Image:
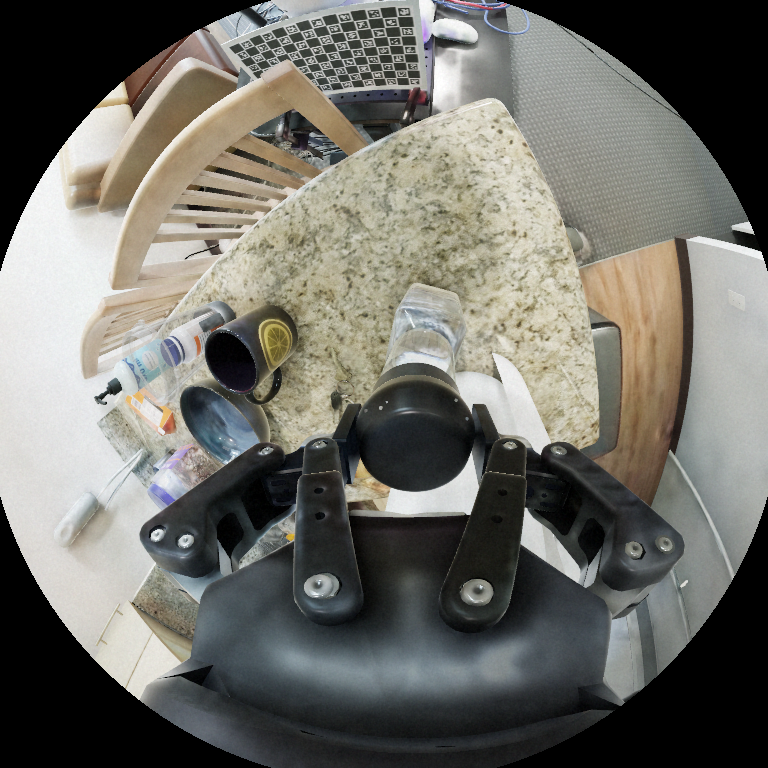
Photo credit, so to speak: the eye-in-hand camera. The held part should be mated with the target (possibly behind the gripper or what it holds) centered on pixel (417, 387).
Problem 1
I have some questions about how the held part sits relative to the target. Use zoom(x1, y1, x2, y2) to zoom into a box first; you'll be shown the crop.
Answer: zoom(340, 320, 530, 510)
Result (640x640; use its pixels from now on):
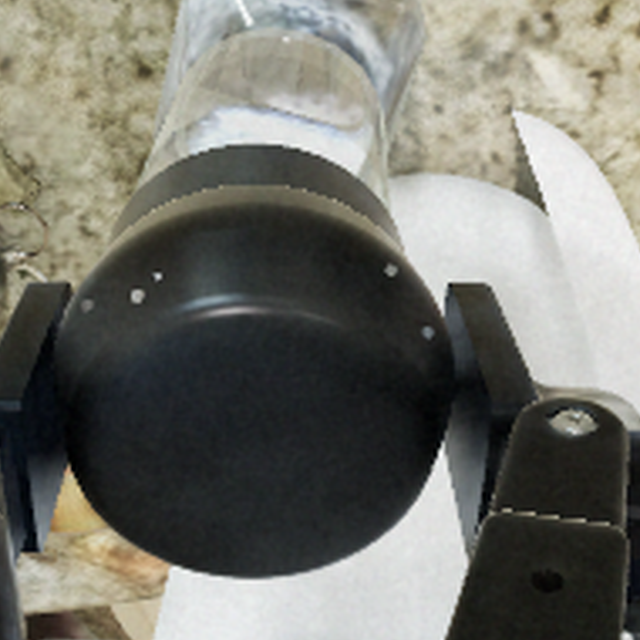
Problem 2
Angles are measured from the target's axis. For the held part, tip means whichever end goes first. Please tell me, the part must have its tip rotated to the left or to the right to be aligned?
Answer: To the right.
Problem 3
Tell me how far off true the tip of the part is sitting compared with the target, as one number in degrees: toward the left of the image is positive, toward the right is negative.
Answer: 5°
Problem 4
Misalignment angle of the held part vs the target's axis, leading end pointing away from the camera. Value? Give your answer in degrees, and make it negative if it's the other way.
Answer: +5
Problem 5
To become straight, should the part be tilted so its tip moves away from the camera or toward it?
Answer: It should be tilted so its tip moves toward the camera.
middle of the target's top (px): (260, 227)
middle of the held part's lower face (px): (254, 284)
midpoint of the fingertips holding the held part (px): (256, 333)
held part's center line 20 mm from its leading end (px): (253, 358)
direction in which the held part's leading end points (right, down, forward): [0.11, -0.44, 0.89]
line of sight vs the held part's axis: 31°
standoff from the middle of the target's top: 0.0164 m
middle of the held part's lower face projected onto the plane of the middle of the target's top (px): (264, 230)
